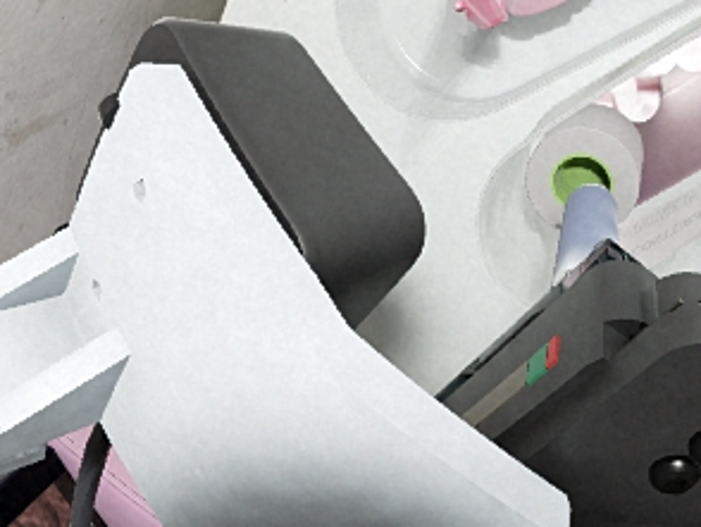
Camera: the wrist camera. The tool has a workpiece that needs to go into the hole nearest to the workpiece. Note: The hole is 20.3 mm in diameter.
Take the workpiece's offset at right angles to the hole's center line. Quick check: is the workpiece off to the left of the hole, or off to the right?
It's off to the right.

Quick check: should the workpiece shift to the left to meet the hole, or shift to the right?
It should shift to the left.

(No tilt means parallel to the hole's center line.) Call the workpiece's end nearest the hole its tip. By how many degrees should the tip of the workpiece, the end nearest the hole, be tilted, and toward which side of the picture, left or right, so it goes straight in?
4° to the right

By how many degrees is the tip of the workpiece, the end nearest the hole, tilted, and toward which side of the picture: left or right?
4° to the left

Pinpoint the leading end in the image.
(592, 202)

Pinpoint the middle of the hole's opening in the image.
(581, 183)

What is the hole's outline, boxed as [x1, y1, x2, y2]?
[553, 156, 610, 209]

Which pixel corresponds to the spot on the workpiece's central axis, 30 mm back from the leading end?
(587, 242)

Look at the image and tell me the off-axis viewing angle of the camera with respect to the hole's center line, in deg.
22 deg

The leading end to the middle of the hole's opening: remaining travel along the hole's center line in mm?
14.8 mm

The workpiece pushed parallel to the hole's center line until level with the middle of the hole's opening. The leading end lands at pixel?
(596, 186)
